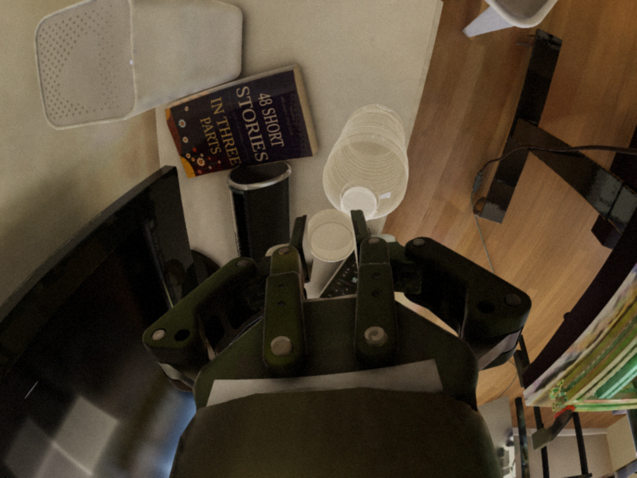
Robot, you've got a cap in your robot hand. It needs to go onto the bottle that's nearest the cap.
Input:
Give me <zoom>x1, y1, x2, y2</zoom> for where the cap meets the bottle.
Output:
<zoom>270, 160, 390, 280</zoom>
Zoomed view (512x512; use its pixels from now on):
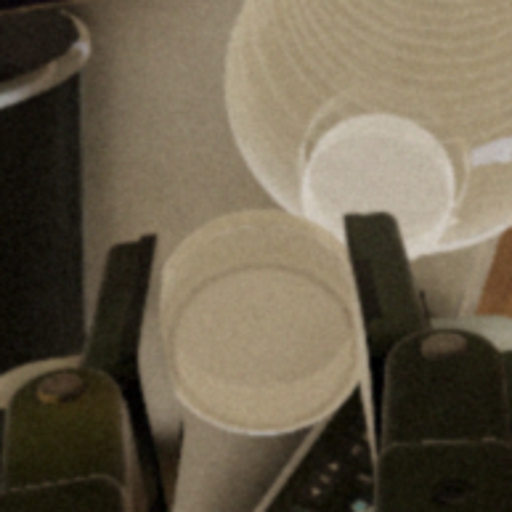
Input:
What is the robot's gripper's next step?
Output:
Tilt the cap's rear end 10 degrees left and 9 degrees to the far side, pivoting on its leading end. Move the cap 10.8 mm right and 7.1 mm to the near side. Then guide it straight on.
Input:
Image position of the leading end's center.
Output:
[262, 306]
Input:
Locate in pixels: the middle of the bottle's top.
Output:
[375, 201]
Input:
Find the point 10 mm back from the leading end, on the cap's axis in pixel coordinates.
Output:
[262, 343]
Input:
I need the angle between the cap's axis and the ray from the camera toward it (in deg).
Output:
28
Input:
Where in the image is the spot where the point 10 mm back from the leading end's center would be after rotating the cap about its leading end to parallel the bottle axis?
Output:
[246, 349]
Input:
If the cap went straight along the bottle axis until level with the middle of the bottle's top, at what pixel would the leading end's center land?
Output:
[292, 220]
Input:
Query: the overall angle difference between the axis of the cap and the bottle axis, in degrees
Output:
13
